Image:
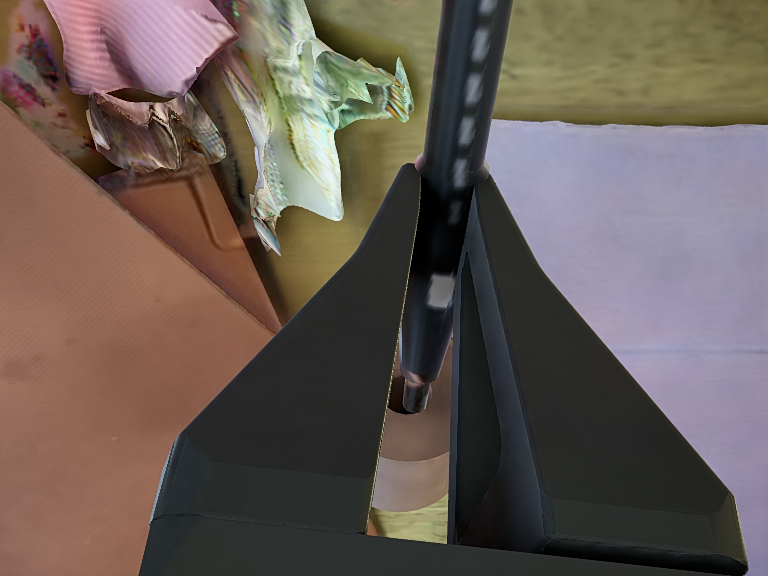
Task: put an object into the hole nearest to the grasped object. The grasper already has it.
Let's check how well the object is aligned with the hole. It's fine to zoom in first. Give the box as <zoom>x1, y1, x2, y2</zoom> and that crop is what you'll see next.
<zoom>270, 220, 520, 470</zoom>
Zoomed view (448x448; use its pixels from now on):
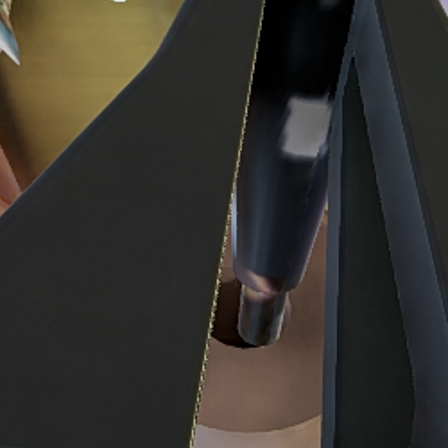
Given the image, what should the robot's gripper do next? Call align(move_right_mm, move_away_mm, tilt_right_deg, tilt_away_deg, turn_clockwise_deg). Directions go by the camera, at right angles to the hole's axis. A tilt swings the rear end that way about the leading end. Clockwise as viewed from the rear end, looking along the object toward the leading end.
align(-2.7, 6.1, 1, -10, 0)
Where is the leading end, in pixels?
[258, 329]
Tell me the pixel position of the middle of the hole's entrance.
[242, 306]
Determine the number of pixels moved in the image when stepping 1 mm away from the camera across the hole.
6.3
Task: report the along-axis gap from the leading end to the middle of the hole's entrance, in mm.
4.9 mm
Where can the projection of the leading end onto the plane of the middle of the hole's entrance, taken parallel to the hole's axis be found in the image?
[255, 348]
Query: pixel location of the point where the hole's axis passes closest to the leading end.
[245, 287]
